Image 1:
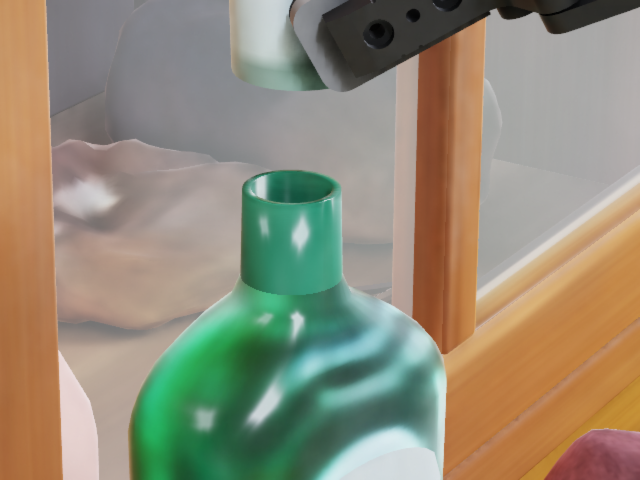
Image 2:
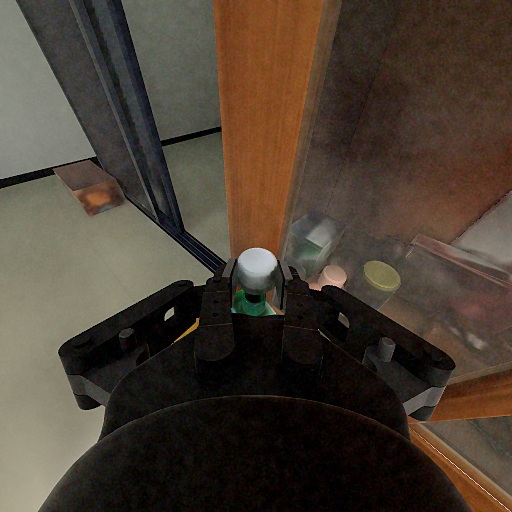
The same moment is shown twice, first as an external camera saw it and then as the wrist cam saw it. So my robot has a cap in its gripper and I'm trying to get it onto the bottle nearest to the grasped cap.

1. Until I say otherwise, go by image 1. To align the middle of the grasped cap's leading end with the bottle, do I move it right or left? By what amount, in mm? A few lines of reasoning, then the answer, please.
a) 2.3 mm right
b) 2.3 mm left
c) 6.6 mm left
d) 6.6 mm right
Leading end at (302, 65), bottle at (291, 187)
Gap along the axis ≈ 28.4 mm
Pushed straight on, it lands at (302, 186)
Its miss has a component of 10.3 px right
Scale that way ≈ 4.52 px/mm
Offset = 10.3 / 4.52 = 2.3 mm
=> b

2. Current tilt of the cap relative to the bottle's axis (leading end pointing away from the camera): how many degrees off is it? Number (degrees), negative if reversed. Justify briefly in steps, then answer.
Leading end at (302, 65)
10 mm back along its center line: (301, 21)
If it were straight, that would be at (302, 21)
The difference has a component of 0.3 px toward the camera
At about 1.45 px/mm, that's 0.3 / 1.45 = 0.2 mm
Its upper end leans asin(0.2 / 10) = 1° that way, so its leading end points away from the camera
=> 1

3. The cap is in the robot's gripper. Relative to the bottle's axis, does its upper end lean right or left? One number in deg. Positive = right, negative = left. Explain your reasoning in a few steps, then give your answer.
Leading end at (302, 65)
10 mm back along its center line: (301, 21)
If it were straight, that would be at (302, 21)
The difference has a component of 1.2 px left
At about 4.64 px/mm, that's 1.2 / 4.64 = 0.3 mm
Its upper end leans asin(0.3 / 10) = 2° that way, so its leading end points right
=> -2
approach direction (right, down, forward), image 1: [-0.01, 0.92, 0.39]
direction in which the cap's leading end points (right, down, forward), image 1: [0.02, 0.91, 0.41]
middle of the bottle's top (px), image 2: (254, 294)
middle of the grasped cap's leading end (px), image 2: (256, 279)
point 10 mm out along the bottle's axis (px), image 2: (255, 289)
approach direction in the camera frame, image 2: [-0.05, 0.67, 0.74]
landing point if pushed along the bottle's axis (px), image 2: (254, 296)

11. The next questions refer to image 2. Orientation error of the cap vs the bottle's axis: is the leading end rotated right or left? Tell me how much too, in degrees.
right, 1°

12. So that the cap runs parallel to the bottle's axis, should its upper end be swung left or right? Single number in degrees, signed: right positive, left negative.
1
